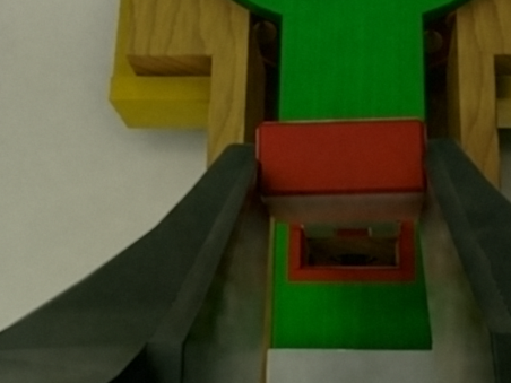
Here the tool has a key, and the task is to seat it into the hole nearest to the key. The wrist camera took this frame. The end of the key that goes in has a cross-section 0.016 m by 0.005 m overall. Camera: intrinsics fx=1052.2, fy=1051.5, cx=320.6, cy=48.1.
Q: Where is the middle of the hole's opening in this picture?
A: [351, 248]
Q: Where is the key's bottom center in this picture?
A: [353, 226]
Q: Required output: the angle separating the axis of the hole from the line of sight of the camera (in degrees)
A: 12 degrees
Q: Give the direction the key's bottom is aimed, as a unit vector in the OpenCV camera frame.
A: [0.06, 0.33, 0.94]
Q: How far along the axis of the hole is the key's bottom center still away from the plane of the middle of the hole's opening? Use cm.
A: Unclear from nearly end-on: probably 0.00 to 1.60 cm. A look from the side would settle it.
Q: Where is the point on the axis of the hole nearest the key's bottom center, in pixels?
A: [350, 240]
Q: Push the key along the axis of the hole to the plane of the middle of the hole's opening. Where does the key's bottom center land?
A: [354, 235]
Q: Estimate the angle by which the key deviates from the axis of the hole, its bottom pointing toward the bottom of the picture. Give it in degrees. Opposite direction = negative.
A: -4
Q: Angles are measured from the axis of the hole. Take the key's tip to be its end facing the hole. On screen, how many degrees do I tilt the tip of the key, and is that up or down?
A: 4°, down
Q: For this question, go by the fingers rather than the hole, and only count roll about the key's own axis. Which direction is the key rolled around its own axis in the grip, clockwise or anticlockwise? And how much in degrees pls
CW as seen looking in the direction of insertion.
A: 0 degrees
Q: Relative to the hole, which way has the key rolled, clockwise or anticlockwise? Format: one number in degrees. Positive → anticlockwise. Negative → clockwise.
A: 1
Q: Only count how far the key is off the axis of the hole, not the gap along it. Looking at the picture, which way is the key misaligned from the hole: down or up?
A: Up
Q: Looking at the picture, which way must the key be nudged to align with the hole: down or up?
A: Down
